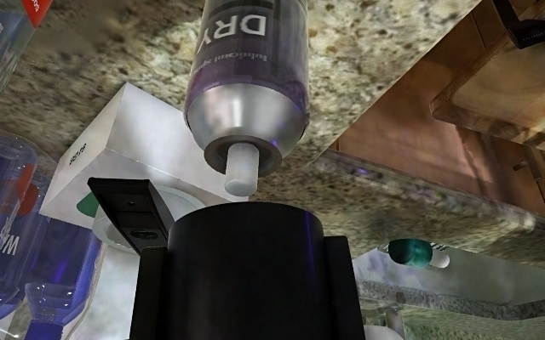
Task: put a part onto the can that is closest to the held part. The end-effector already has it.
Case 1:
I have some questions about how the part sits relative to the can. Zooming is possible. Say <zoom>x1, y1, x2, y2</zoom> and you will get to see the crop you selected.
<zoom>150, 80, 410, 340</zoom>
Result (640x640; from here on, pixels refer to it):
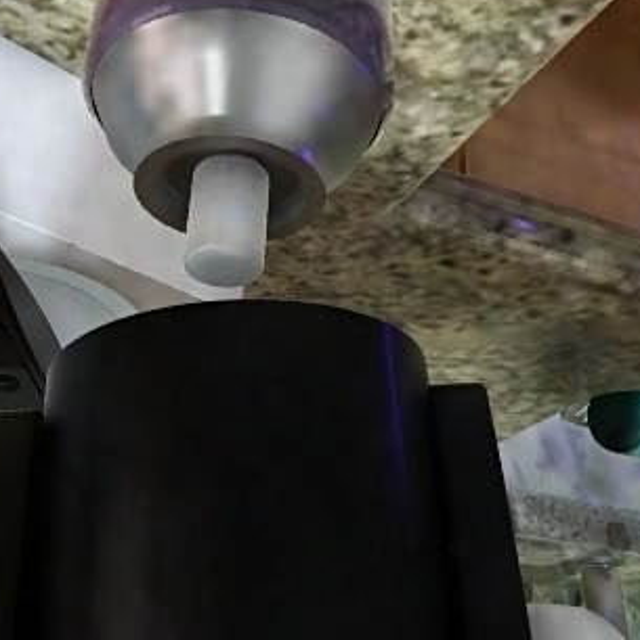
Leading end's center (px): (239, 381)
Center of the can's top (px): (222, 272)
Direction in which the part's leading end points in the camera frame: [-0.06, -0.85, 0.52]
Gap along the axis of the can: 17 mm
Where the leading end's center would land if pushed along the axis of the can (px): (247, 273)
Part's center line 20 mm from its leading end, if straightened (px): (228, 529)
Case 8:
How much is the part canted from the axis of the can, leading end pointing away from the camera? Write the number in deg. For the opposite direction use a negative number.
0
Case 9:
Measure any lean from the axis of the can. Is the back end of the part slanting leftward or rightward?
It slants rightward.
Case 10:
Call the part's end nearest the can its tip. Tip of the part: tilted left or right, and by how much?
Left by 5°
